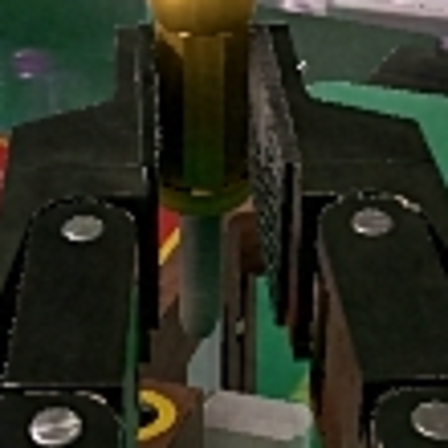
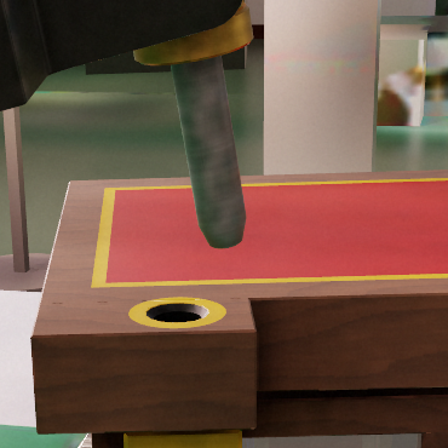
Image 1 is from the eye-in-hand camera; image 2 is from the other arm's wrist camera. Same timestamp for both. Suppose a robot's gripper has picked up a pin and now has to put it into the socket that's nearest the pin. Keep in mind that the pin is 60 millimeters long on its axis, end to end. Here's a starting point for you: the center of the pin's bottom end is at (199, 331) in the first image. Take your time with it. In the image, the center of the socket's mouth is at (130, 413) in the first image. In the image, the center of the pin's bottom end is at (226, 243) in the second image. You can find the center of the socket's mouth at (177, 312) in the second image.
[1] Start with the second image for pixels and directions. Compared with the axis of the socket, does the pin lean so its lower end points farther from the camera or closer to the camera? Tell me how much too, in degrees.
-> farther, 3°

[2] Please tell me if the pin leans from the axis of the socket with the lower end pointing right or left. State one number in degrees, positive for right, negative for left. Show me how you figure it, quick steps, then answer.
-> Lower end at (226, 243)
20 mm back along its center line: (199, 84)
If it were straight, that would be at (225, 79)
The difference has a component of 25.6 px left
At about 8.51 px/mm, that's 25.6 / 8.51 = 3.0 mm
Its top leans asin(3.0 / 20) = 9° that way, so its lower end points right
Answer: 9

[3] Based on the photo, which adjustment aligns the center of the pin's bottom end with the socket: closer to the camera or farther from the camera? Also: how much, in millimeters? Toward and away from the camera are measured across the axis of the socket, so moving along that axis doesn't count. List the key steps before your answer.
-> The second image: lower end at (226, 243), socket at (177, 312)
The first image: lower end at (199, 331), socket at (130, 413)
Let g be the gap along the axis, d the offset away from the second image's camera, and s the offset to the right in the second image
s ≈ 6.4 mm
In the second image it looks 8.3 mm out along the axis: 0.95 g + 0.32 d - 0.01 s = 8.3
In the first image it looks 10.1 mm across the axis (right is positive): -0.92 d + 0.38 s = 10.1
Solving: g = 11.6 mm, d = -8.3 mm
Answer: farther, 8.3 mm

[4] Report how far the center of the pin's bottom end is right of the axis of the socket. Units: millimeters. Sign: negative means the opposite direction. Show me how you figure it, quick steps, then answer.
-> Lower end at (226, 243), socket at (177, 312)
Gap along the axis ≈ 11.6 mm
Pushed straight in, it lands at (226, 332)
Its miss has a component of 49.1 px right
Scale that way ≈ 7.69 px/mm
Offset = 49.1 / 7.69 = 6.4 mm
Answer: 6.4

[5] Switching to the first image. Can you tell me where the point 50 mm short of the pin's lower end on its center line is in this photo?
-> (202, 14)

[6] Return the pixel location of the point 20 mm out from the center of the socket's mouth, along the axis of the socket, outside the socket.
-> (128, 288)

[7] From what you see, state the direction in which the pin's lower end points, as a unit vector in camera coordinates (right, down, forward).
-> [0.00, 0.89, 0.45]

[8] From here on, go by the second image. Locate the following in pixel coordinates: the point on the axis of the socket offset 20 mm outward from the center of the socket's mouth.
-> (174, 163)

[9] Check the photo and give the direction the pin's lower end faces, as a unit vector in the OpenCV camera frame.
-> [0.18, 0.89, 0.43]

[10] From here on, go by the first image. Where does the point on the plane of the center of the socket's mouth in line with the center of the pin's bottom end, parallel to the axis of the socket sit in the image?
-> (199, 401)
